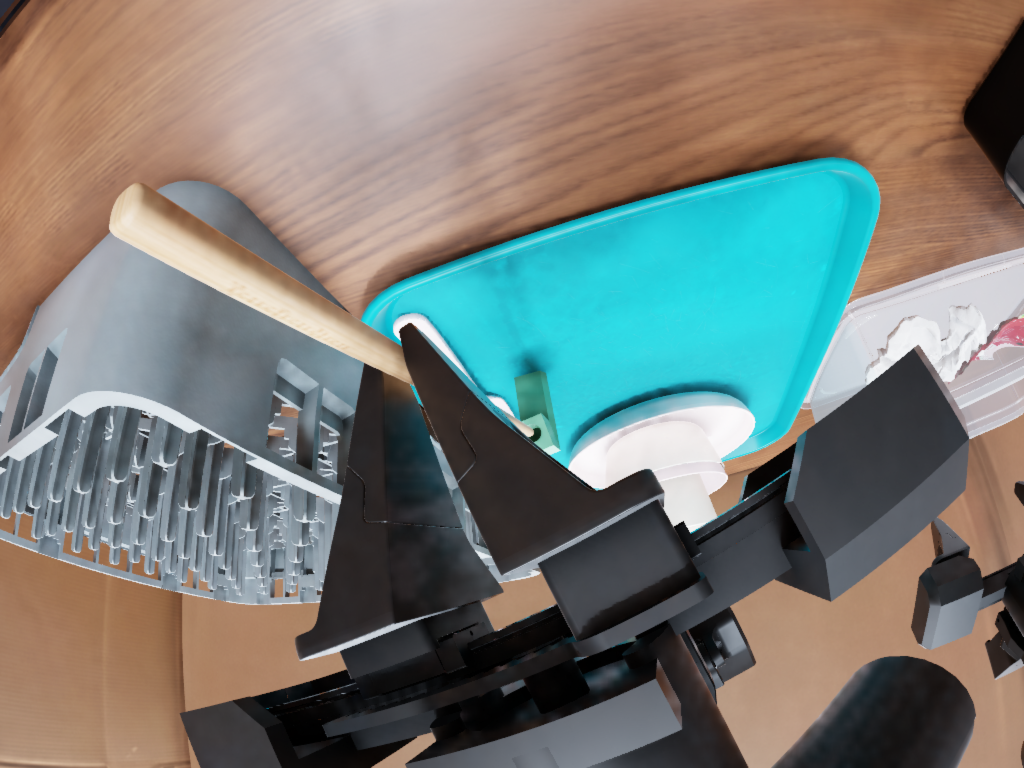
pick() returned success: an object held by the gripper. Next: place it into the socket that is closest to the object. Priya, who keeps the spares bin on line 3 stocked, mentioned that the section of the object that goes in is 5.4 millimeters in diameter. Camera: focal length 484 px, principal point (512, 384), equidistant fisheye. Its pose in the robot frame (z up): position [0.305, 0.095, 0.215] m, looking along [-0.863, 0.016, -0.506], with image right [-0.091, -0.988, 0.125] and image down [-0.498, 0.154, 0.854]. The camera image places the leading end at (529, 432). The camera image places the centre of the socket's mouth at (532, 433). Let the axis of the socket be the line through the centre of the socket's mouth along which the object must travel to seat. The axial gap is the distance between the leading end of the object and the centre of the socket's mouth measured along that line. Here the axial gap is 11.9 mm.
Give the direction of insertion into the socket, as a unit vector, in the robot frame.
[-0.95, -0.19, -0.24]
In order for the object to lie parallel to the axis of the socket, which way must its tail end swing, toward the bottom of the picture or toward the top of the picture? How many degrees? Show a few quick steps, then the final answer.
Leading end at (529, 432)
50 mm back along its center line: (506, 420)
If it were straight, that would be at (507, 416)
The difference has a component of 3.9 px toward the bottom of the picture
At about 2.13 px/mm, that's 3.9 / 2.13 = 1.8 mm
Its tail end leans asin(1.8 / 50) = 2° that way, so its leading end points toward the top of the picture
Answer: up, 2°
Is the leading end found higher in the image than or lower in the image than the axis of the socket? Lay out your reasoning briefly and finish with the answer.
Leading end at (529, 432), socket at (532, 433)
Gap along the axis ≈ 11.9 mm
Pushed straight in, it lands at (534, 435)
Its miss has a component of 2.5 px toward the bottom of the picture
Scale that way ≈ 1.69 px/mm
Offset = 2.5 / 1.69 = 1.5 mm
Answer: lower
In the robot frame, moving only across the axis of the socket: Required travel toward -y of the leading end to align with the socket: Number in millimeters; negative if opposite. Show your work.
Move to the right ≈ -1.2 mm, along [0.14, -0.97, 0.19]
Move toward the bottom of the picture ≈ -1.5 mm, along [-0.26, 0.14, 0.95]
y: -1.2 × -0.97 + -1.5 × 0.14 = 1.0 mm
Answer: -1.0
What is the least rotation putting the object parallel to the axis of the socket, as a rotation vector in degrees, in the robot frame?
[0, 2, -1]
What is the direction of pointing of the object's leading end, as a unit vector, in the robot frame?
[-0.94, -0.20, -0.27]
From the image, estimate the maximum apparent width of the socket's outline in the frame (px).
19 px
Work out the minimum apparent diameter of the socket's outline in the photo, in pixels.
18 px
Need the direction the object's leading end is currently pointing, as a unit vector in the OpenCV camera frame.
[0.25, 0.21, 0.95]
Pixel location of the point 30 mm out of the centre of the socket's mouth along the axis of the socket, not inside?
(520, 424)
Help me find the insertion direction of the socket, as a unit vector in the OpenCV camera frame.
[0.24, 0.24, 0.94]
